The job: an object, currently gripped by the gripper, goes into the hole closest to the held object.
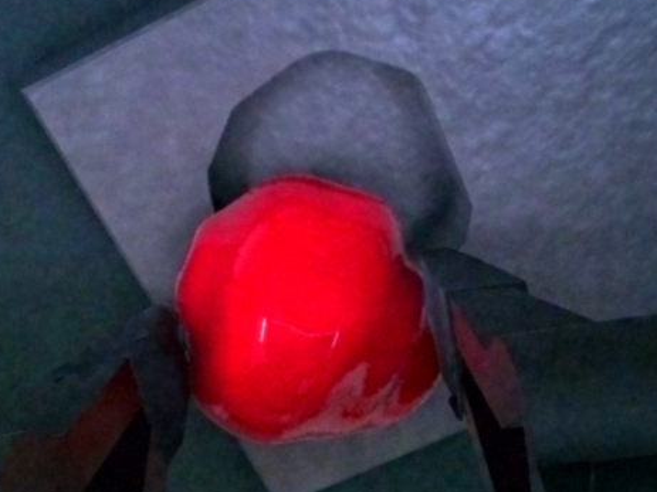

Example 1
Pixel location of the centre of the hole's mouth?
[340, 193]
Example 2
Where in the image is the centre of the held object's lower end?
[311, 308]
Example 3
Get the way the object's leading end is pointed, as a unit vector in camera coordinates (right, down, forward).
[0.07, -0.46, 0.89]
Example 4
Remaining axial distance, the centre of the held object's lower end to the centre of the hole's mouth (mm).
14.0 mm
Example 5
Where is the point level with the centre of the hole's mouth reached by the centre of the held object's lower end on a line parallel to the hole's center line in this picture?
[302, 275]
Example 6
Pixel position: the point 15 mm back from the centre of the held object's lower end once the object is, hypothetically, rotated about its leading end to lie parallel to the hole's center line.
[322, 349]
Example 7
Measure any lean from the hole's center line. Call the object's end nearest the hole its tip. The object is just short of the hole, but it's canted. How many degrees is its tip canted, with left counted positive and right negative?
-7°
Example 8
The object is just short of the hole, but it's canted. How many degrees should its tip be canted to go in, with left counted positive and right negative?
+7°
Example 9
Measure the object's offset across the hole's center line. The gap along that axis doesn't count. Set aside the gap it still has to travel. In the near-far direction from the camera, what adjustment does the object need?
Move it nearer the camera.
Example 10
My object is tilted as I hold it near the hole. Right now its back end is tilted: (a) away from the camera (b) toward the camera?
b
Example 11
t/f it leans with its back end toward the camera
true
